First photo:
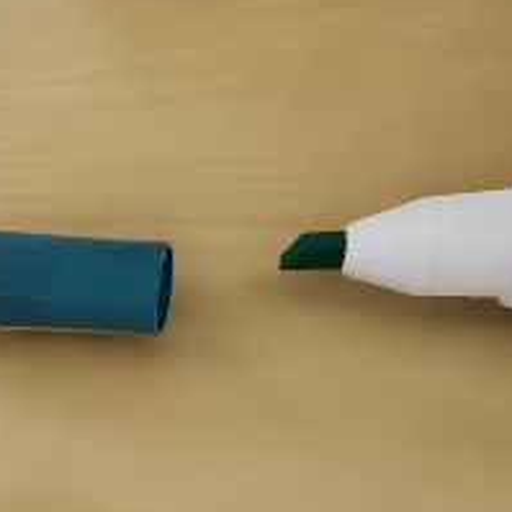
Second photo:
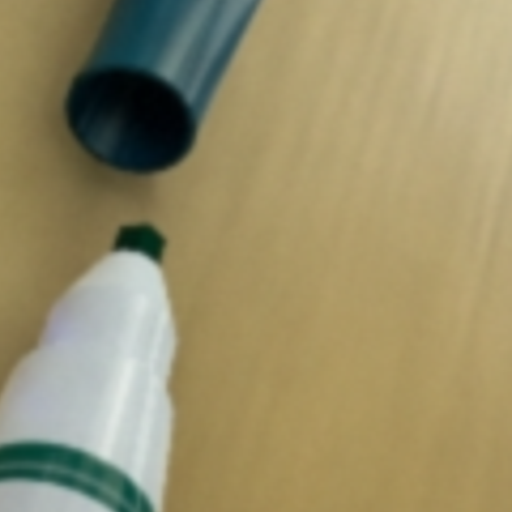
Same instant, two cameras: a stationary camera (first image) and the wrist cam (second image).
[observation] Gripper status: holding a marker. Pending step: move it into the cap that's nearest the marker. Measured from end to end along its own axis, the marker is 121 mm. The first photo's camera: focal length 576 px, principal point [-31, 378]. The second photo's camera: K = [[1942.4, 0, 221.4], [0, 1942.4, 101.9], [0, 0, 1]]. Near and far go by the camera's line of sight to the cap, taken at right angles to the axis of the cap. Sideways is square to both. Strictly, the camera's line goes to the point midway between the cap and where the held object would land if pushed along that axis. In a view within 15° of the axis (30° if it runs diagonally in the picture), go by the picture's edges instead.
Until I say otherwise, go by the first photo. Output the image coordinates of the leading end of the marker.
[279, 256]
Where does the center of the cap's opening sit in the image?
[165, 289]
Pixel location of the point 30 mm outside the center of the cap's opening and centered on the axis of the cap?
[407, 302]
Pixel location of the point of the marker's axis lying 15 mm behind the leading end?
[412, 252]
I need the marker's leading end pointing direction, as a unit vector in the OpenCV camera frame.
[-0.89, -0.06, 0.45]
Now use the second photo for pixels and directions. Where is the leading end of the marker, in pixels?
[139, 228]
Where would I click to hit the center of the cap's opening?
[130, 119]
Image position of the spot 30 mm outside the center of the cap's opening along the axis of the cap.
[41, 308]
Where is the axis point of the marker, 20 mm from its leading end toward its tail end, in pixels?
[94, 369]
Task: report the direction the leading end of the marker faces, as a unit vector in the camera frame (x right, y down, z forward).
[0.17, -0.60, 0.78]
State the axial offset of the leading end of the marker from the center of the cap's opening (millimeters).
14.7
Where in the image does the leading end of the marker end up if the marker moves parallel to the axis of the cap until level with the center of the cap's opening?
[177, 140]
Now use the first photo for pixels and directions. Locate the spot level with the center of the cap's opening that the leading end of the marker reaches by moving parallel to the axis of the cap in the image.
[169, 253]
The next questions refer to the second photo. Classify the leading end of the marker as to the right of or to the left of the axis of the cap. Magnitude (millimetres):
5.4 mm right
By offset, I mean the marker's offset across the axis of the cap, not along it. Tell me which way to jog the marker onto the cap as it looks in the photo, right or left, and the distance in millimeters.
Left, 5.4 millimeters
